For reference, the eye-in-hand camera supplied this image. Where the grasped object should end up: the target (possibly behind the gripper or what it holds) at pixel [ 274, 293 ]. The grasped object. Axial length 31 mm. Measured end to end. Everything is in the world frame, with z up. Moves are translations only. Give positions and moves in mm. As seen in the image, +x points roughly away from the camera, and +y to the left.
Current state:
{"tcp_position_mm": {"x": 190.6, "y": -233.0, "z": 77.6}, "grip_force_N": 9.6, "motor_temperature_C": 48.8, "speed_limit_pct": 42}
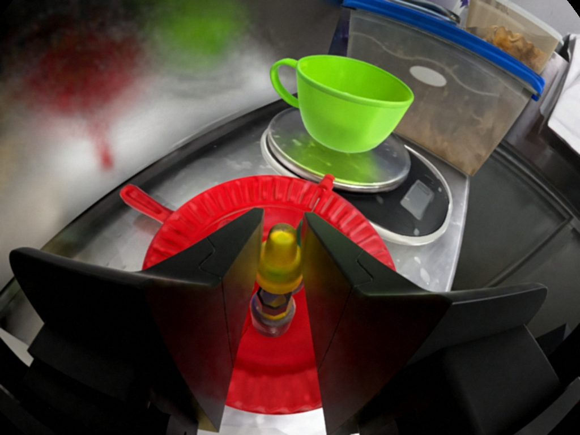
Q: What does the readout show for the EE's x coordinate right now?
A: 190.6

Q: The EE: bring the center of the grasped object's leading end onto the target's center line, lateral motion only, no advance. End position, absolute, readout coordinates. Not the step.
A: {"x": 185.3, "y": -231.9, "z": 77.6}
